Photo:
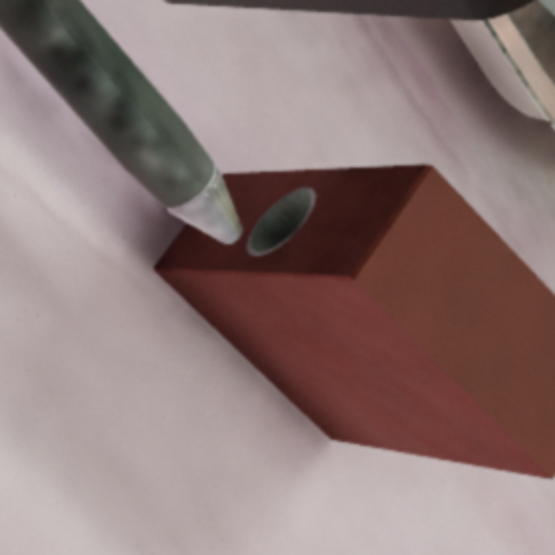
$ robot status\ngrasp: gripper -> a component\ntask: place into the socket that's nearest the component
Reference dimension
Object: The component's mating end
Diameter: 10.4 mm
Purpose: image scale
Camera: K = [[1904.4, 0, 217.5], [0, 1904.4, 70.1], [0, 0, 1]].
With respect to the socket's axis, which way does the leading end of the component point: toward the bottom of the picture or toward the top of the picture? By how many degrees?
4° down
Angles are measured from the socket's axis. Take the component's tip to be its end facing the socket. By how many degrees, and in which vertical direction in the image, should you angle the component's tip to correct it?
4° up
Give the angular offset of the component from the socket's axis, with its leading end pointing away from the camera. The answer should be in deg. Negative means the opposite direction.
2
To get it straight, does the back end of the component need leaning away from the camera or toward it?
Away from the camera
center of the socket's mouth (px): (281, 221)
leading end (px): (235, 237)
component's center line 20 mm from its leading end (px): (146, 136)
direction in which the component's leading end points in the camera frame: [0.60, 0.72, 0.35]
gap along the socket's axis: 3.4 mm
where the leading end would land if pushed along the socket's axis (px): (251, 253)
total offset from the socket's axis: 6.1 mm
